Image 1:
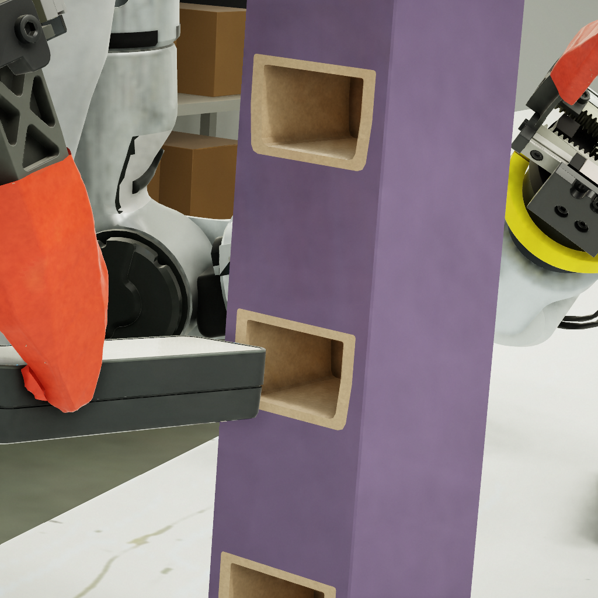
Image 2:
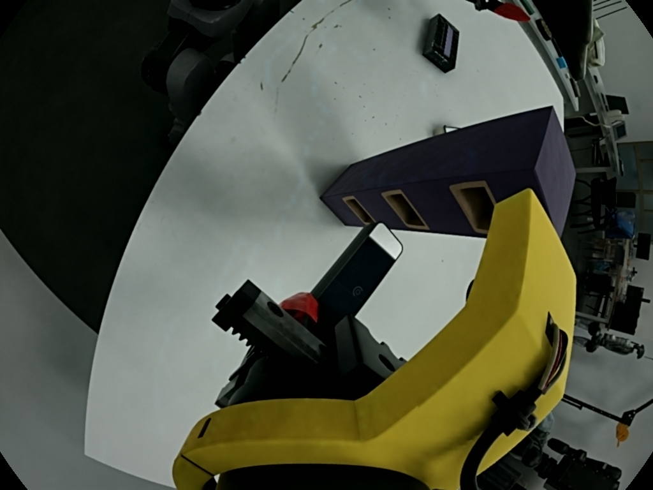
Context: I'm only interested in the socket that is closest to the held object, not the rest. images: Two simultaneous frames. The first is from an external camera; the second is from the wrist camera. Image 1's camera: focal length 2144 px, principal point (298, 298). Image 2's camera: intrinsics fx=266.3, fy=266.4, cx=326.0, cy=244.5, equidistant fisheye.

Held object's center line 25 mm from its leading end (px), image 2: (364, 262)
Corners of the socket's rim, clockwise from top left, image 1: (247, 319), (343, 341), (337, 421), (242, 396)
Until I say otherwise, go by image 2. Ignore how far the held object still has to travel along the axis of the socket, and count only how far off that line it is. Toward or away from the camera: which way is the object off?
Toward the camera
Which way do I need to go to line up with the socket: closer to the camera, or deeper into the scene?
Deeper into the scene.
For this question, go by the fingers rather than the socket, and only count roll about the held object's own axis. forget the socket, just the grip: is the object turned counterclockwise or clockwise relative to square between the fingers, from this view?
clockwise
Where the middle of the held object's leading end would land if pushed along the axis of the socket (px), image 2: (405, 209)
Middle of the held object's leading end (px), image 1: (228, 375)
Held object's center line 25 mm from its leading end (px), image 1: (159, 380)
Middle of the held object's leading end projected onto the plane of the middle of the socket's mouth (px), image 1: (288, 362)
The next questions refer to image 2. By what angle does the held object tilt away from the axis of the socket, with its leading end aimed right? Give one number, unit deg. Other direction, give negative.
-1
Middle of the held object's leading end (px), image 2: (386, 234)
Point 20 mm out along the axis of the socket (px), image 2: (388, 231)
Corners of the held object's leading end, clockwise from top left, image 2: (368, 221), (382, 219), (404, 246), (389, 246)
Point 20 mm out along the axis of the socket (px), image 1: (241, 381)
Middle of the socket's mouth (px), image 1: (291, 369)
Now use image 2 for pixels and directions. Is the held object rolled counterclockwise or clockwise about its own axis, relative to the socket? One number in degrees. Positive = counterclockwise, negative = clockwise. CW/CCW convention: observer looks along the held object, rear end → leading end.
4
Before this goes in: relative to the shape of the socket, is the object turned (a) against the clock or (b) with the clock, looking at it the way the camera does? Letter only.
a
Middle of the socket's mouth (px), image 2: (404, 210)
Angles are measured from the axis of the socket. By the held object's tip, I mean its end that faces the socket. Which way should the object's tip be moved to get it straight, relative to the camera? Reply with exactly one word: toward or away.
toward
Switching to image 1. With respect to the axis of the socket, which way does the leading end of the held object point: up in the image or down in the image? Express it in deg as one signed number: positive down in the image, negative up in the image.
5
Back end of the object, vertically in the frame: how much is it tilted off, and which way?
5°, up
